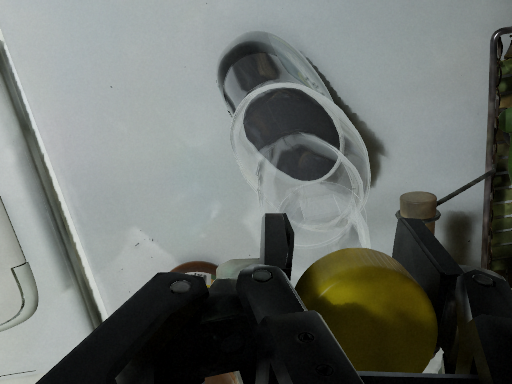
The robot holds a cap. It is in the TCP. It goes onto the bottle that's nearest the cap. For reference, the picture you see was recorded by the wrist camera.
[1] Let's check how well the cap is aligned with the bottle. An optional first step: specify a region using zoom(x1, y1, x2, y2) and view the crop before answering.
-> zoom(210, 150, 440, 380)
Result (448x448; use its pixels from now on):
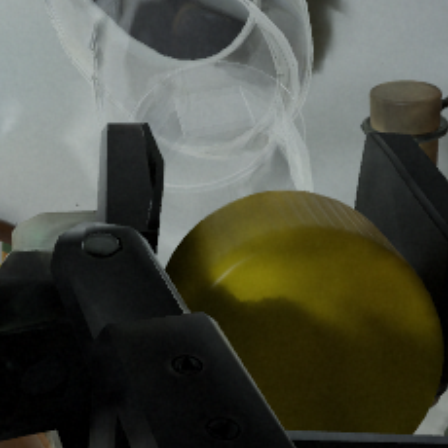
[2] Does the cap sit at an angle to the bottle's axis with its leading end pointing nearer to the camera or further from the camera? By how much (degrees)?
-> 13 degrees further
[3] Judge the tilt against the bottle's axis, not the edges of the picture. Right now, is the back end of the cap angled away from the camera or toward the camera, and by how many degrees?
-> Toward the camera, 13 degrees
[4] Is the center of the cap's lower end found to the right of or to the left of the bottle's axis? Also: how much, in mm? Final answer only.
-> 2 mm right
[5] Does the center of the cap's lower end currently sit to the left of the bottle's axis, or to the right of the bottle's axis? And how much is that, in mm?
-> 2 mm right
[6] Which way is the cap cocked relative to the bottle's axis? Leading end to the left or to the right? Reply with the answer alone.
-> left
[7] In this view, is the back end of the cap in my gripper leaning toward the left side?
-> No
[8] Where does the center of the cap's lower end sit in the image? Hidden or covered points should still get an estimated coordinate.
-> (280, 311)
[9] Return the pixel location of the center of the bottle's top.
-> (230, 198)
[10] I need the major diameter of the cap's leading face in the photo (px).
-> 253
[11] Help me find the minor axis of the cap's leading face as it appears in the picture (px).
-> 236
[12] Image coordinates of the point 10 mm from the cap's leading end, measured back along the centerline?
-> (297, 341)
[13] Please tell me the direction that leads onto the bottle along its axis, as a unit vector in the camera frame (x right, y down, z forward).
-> [-0.04, -0.40, 0.92]
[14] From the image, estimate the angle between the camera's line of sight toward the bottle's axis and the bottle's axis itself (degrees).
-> 31
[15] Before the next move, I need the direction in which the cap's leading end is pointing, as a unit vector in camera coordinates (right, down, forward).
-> [-0.03, -0.18, 0.98]
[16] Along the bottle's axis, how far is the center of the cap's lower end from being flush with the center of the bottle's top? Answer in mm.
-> 31 mm
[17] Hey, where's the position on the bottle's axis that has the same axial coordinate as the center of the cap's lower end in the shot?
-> (267, 310)
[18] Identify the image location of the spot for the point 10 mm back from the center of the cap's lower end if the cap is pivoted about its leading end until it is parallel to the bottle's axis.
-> (297, 357)
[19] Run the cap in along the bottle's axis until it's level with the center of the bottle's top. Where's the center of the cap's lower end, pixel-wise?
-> (241, 199)
